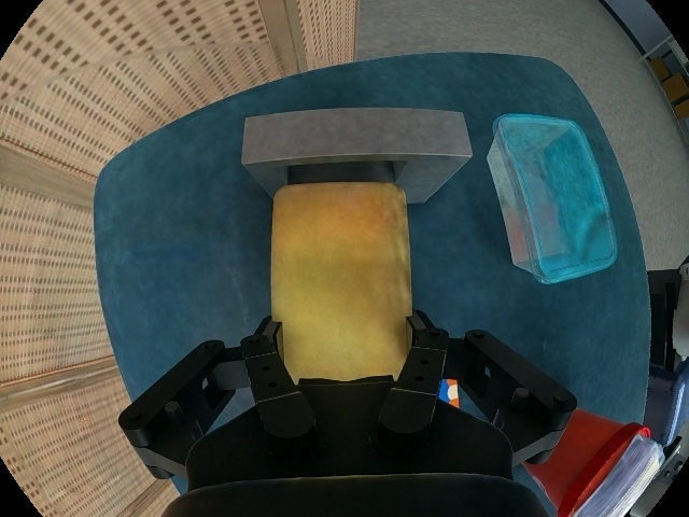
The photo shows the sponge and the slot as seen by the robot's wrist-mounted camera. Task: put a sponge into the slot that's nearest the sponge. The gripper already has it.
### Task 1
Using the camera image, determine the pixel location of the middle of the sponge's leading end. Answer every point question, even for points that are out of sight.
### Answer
(338, 192)
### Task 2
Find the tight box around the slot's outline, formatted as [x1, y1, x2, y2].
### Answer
[274, 160, 407, 187]
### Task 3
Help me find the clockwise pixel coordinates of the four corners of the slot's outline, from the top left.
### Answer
(274, 167), (407, 160), (396, 182), (286, 187)
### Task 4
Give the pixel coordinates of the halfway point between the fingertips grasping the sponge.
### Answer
(344, 322)
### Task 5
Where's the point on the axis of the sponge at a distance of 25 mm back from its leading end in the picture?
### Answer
(339, 234)
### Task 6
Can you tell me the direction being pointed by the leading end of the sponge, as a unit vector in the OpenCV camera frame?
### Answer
[-0.04, -0.99, 0.15]
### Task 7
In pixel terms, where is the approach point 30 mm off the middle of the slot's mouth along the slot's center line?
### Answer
(343, 223)
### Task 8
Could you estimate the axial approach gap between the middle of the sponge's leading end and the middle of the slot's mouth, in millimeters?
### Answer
11.6
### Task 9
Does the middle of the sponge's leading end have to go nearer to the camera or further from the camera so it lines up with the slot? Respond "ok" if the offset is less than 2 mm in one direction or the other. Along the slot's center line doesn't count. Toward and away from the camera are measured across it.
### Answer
ok
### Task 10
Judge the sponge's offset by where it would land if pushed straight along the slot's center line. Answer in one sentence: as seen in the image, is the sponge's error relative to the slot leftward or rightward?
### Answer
Its error is leftward.
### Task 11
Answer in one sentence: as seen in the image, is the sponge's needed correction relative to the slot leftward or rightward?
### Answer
Its needed correction is rightward.
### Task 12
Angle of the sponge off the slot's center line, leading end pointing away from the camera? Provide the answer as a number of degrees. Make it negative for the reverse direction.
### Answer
+5
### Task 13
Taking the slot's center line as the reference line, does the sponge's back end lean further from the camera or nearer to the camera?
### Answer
nearer
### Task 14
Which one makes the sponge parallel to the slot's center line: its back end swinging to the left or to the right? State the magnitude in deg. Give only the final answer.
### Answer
1° right
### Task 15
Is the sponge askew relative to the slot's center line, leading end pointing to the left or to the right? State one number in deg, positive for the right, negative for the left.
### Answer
+1
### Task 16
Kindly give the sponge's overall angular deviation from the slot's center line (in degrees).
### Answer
5
